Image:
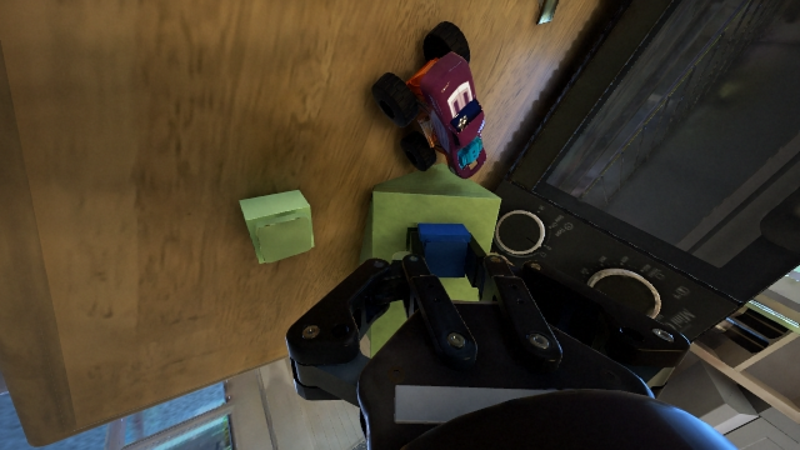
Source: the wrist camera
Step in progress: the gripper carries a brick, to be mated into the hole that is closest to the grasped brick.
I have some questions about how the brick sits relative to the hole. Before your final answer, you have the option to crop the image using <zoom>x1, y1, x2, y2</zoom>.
<zoom>390, 180, 520, 310</zoom>
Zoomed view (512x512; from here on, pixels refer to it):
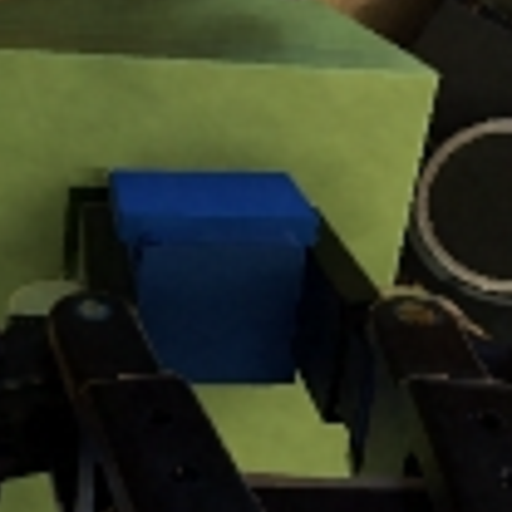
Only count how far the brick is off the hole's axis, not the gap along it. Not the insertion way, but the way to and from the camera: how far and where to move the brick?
4 mm farther from the camera
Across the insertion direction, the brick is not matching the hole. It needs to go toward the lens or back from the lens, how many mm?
Back from the lens, 4 mm.
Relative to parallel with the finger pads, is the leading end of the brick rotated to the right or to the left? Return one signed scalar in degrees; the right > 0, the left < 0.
0
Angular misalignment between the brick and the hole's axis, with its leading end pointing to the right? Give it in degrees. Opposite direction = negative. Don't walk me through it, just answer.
-1
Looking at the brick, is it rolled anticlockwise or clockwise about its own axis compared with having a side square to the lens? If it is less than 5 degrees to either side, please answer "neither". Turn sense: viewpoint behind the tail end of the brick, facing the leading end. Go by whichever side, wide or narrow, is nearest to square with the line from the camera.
Clockwise
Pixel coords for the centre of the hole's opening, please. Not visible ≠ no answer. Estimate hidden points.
[155, 277]
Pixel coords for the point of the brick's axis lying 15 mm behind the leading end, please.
[206, 290]
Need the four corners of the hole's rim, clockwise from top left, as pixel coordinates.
[67, 185], [261, 195], [235, 362], [55, 353]
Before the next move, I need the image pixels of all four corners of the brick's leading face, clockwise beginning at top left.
[110, 169], [288, 171], [268, 327], [102, 325]
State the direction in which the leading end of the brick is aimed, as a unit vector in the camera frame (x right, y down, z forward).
[-0.01, -0.37, 0.93]
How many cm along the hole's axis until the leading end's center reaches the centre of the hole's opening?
0.1 cm
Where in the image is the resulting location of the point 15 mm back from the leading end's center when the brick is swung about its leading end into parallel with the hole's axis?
[205, 289]
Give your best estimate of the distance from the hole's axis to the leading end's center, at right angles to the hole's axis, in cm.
0.9 cm
